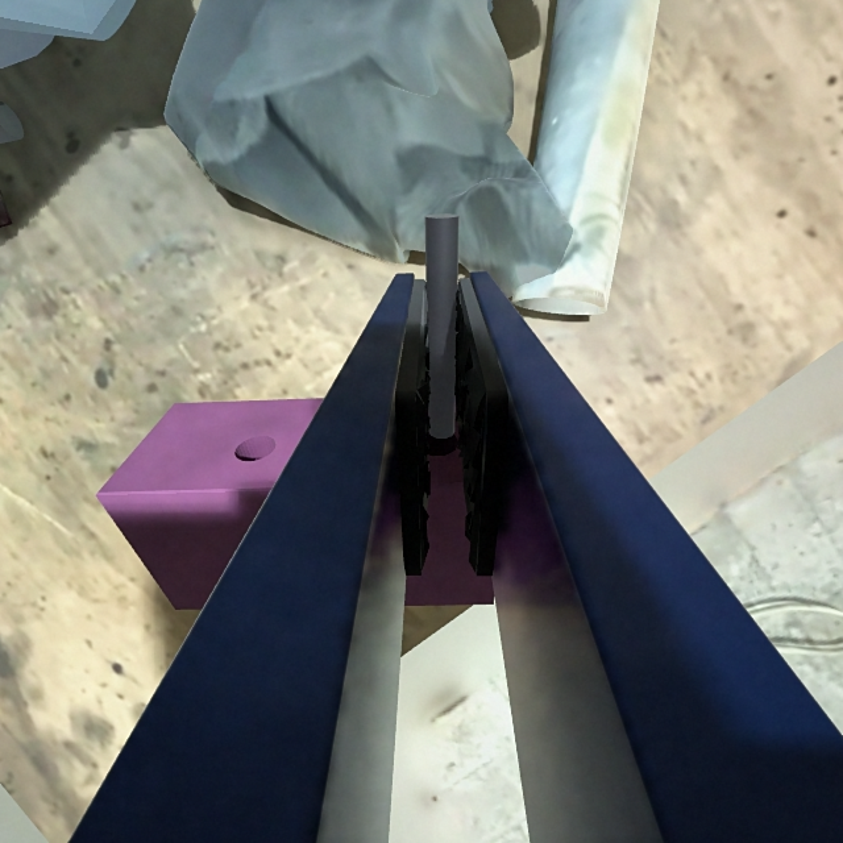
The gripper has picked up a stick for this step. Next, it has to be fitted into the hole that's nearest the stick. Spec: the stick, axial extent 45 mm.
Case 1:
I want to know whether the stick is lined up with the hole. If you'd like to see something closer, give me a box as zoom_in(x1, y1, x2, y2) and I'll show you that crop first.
zoom_in(360, 300, 540, 480)
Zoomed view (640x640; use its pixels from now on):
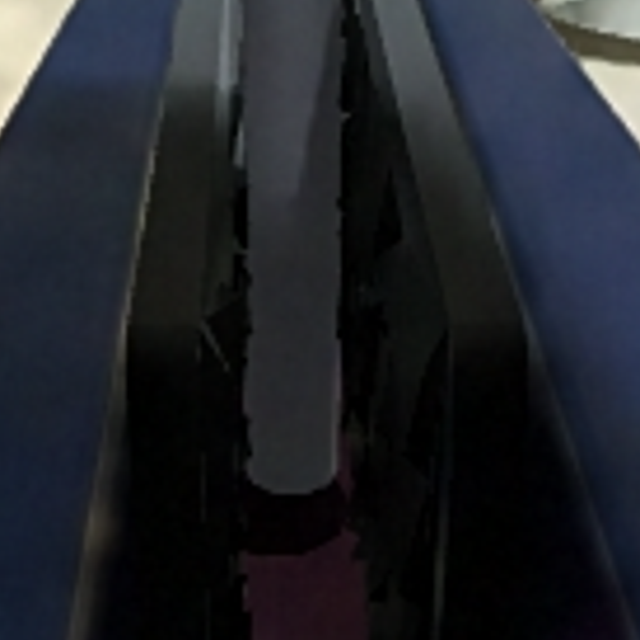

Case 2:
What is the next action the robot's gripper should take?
Tilt the stick's tail end 4° closer to the camera, pivoting on its leading end. Shift the stick 3 mm closer to the camera. Then slide it straight in.

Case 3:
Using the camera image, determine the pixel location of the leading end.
[290, 468]

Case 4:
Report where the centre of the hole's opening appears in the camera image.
[278, 508]

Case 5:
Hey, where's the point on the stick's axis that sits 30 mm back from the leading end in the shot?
[291, 4]

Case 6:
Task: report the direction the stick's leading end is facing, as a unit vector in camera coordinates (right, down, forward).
[0.02, 0.85, 0.53]

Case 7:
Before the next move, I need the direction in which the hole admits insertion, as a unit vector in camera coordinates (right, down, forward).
[0.05, 0.81, 0.59]

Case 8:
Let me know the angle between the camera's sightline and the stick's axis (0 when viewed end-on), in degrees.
57°

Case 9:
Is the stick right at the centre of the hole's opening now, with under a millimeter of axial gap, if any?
yes

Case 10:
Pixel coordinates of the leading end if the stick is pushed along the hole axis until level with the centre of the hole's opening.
[291, 477]
